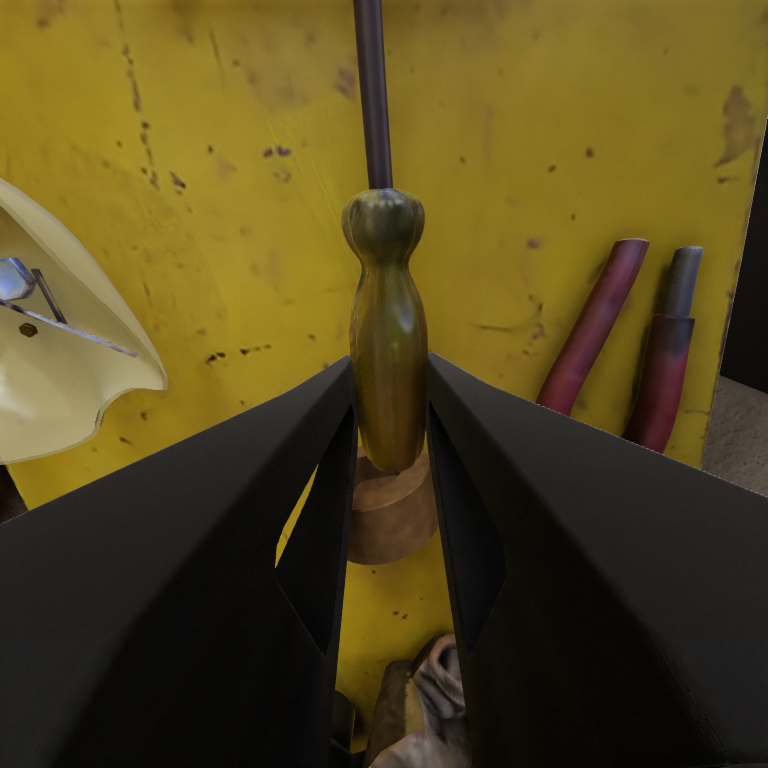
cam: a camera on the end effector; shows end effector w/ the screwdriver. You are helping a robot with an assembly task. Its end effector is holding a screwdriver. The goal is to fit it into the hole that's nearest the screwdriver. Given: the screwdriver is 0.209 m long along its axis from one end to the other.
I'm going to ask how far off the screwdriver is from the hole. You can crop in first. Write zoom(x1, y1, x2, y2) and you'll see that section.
zoom(210, 290, 530, 610)
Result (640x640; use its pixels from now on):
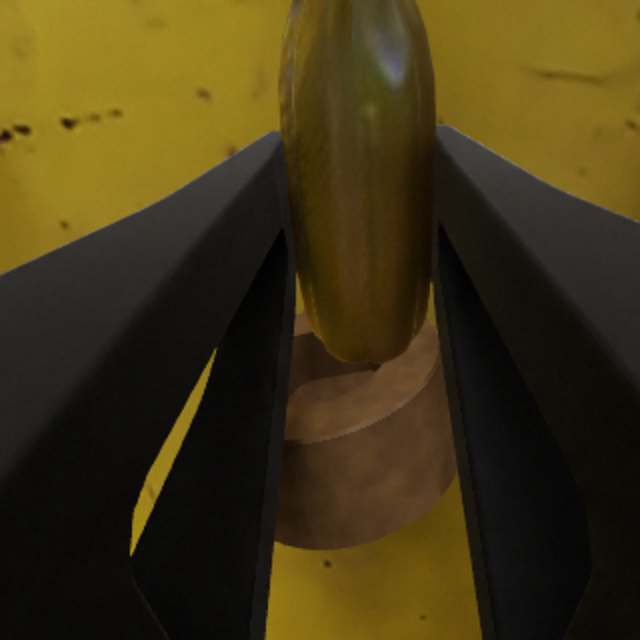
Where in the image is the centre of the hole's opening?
(323, 359)
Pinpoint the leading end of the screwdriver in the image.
(369, 341)
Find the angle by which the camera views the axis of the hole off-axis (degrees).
60°
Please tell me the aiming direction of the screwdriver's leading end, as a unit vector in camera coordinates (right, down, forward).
[0.07, 0.90, 0.44]
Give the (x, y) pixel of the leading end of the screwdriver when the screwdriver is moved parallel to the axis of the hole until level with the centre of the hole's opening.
(377, 372)
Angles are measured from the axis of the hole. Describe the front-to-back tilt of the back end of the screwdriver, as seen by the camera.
Leaning toward the camera
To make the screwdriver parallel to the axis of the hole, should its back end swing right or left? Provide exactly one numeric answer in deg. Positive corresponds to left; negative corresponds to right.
8
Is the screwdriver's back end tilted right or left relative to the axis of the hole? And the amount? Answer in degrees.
right, 8°
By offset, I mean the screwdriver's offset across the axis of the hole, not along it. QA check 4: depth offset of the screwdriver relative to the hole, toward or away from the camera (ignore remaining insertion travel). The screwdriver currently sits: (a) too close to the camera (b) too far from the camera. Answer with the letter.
a
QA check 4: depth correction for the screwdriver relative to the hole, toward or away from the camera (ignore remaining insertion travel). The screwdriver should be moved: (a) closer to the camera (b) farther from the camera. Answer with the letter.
b
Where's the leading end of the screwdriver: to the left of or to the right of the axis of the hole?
right
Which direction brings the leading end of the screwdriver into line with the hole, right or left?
left
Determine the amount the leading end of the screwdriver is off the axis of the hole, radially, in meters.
0.0116 m
